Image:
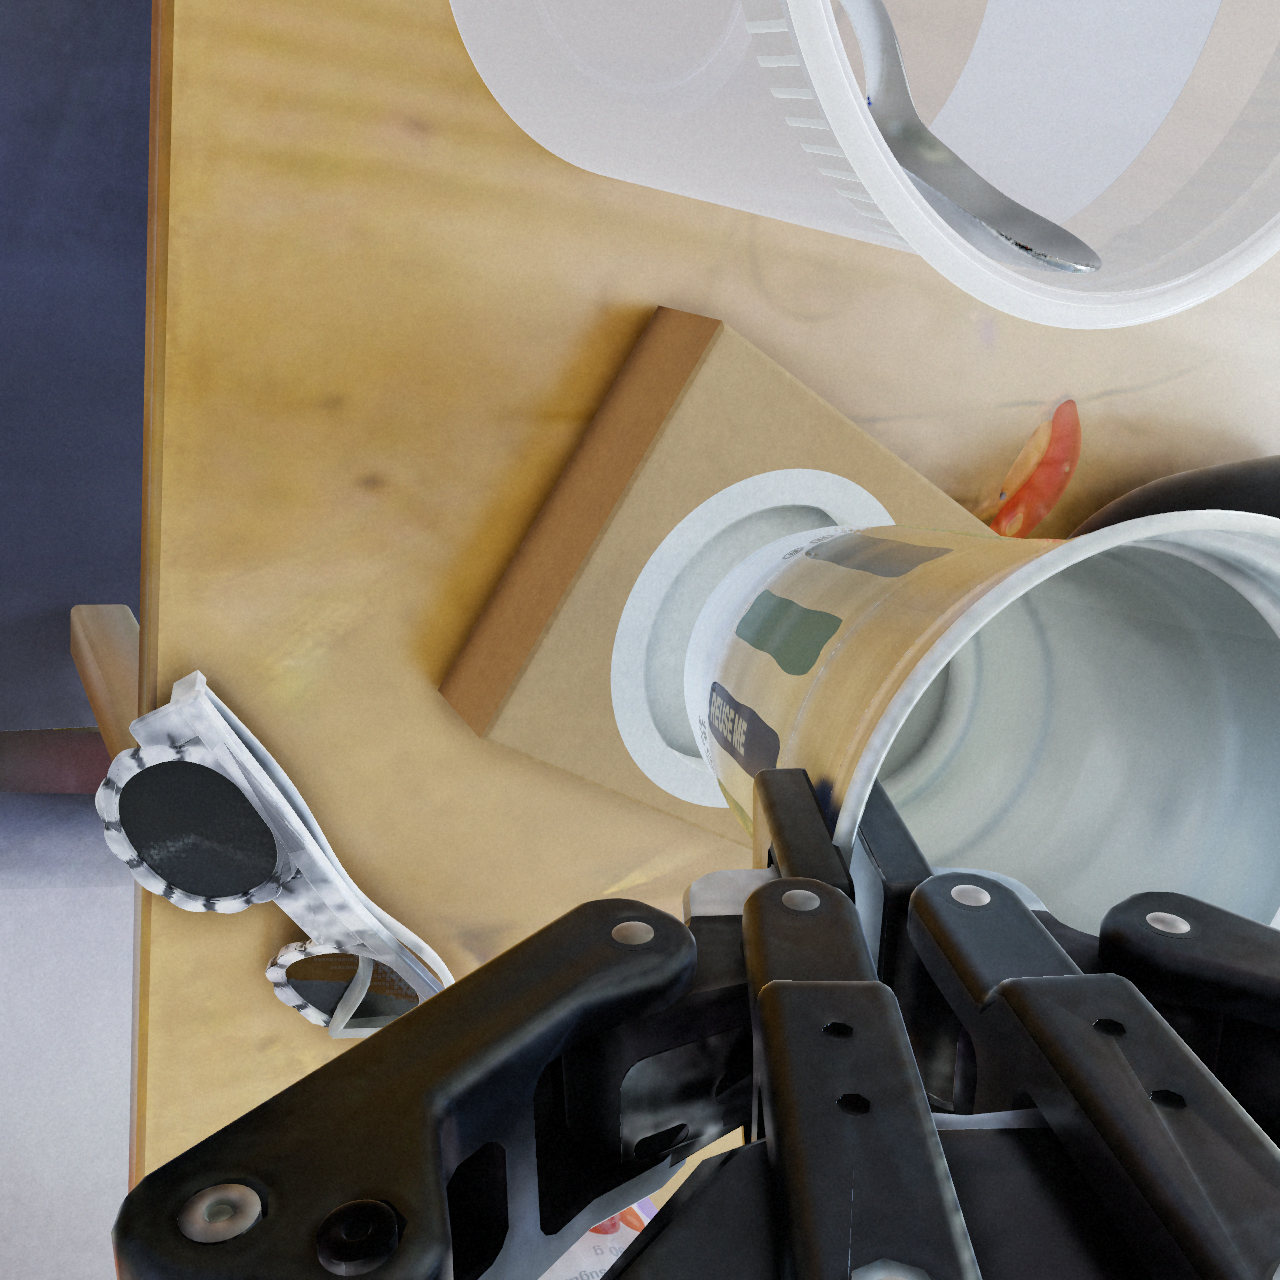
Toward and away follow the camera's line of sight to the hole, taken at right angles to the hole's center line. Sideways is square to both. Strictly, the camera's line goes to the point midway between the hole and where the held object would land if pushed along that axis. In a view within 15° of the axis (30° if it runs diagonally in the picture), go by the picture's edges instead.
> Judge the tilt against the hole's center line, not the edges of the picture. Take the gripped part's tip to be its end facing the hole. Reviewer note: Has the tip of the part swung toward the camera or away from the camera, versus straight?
The tip has swung 18° away from the camera.
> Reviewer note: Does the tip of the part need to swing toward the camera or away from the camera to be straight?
The tip needs to swing 18° toward the camera.
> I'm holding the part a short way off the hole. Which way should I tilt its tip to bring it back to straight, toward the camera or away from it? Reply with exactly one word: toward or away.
toward
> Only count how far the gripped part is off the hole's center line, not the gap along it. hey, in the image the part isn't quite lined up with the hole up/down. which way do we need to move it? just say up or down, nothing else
down
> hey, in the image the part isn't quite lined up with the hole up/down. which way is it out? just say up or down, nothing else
up
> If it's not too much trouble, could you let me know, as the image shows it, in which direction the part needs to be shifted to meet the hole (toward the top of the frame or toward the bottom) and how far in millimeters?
Toward the bottom of the frame, 1.0 mm
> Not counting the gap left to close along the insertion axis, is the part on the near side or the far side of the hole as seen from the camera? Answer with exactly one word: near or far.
near
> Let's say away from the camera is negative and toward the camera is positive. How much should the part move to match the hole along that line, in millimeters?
-3.5 mm
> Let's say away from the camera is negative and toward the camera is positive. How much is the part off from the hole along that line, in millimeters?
+3.5 mm
